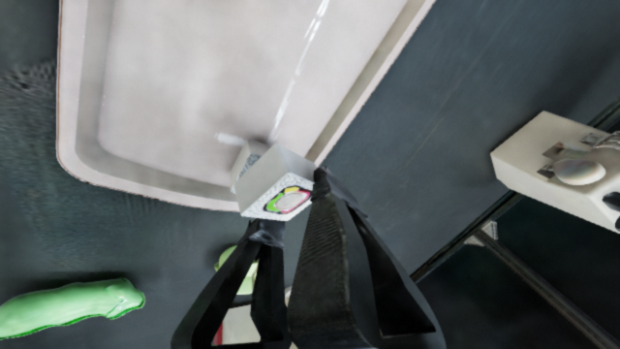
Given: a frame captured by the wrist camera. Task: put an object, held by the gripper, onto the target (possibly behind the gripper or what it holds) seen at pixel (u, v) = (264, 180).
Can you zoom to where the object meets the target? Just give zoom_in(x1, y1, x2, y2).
zoom_in(180, 70, 360, 250)
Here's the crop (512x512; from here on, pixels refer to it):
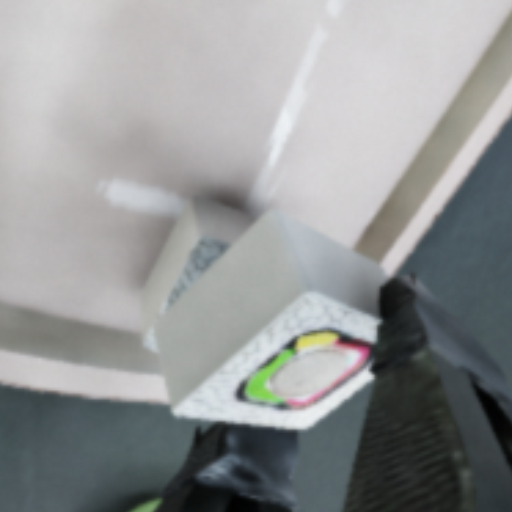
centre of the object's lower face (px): (274, 293)
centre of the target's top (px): (238, 314)
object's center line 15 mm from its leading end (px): (297, 349)
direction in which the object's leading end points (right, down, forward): [-0.39, -0.75, 0.53]
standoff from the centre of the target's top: 19.9 mm
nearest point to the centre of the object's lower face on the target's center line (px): (252, 367)
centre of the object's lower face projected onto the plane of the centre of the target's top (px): (257, 243)
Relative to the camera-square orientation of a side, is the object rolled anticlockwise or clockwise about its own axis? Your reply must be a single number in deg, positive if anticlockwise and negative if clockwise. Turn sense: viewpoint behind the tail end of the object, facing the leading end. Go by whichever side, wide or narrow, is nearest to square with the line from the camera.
33
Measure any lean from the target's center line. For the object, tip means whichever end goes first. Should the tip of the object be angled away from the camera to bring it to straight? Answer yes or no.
yes
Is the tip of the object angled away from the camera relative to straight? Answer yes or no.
no
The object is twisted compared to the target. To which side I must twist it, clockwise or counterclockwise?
Counterclockwise
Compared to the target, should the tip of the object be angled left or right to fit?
Right.
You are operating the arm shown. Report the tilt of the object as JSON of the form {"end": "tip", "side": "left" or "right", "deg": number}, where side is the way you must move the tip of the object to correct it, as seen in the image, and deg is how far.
{"end": "tip", "side": "right", "deg": 3}
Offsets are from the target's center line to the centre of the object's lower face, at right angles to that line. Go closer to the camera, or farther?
Farther.
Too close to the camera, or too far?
Too close.
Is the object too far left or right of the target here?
right
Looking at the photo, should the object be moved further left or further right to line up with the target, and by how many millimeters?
Further left, 9.3 mm
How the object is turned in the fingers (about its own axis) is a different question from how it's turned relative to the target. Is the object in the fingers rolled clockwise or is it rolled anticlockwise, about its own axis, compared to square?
clockwise
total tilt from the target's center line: 14 degrees
